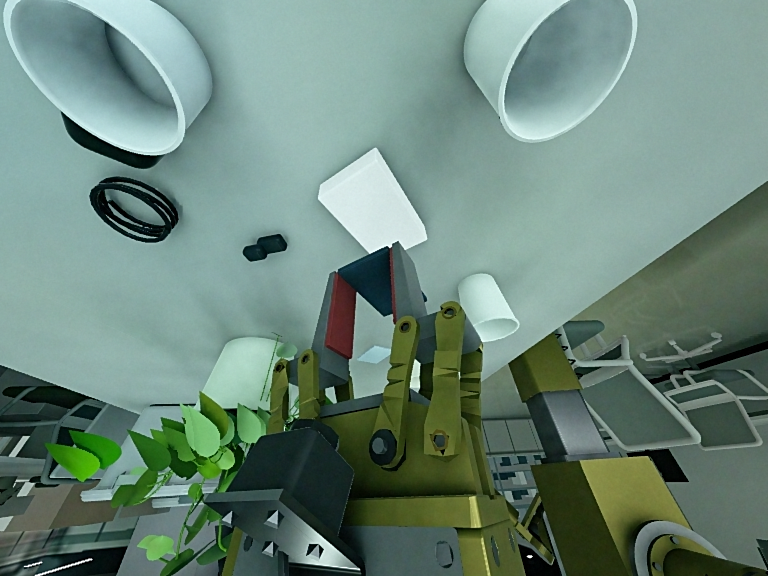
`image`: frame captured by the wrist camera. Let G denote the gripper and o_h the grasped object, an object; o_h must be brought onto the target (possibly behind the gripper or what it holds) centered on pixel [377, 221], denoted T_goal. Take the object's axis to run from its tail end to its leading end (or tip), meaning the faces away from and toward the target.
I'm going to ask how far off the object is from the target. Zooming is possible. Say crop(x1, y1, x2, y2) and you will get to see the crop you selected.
crop(240, 60, 540, 360)
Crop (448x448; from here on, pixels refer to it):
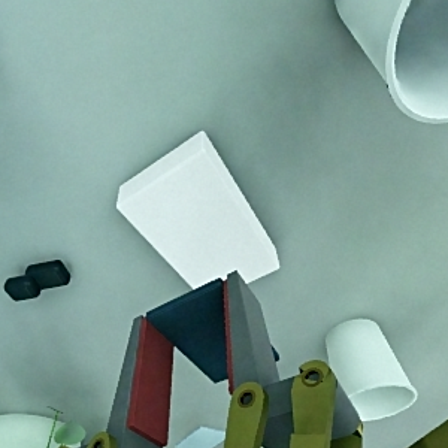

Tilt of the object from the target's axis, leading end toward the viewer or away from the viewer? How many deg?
3 degrees away

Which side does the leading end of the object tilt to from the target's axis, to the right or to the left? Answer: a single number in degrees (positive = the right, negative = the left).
2

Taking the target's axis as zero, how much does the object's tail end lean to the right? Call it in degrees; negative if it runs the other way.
-2

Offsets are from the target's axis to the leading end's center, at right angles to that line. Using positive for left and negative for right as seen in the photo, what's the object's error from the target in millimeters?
-3.1 mm

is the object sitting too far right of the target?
yes

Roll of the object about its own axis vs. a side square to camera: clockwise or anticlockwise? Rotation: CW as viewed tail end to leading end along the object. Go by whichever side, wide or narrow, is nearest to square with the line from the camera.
anticlockwise

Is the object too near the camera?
Yes

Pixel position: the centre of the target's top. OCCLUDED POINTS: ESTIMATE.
[205, 241]

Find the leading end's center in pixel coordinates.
[216, 334]

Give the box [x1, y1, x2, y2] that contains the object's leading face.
[144, 275, 279, 377]

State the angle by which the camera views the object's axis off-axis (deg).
48

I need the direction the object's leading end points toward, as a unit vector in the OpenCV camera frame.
[-0.02, -0.76, 0.65]

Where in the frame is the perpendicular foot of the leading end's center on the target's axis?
[212, 354]

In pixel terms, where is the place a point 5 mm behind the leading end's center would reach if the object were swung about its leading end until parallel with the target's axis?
[217, 342]

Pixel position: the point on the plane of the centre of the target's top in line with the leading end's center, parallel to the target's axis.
[208, 219]
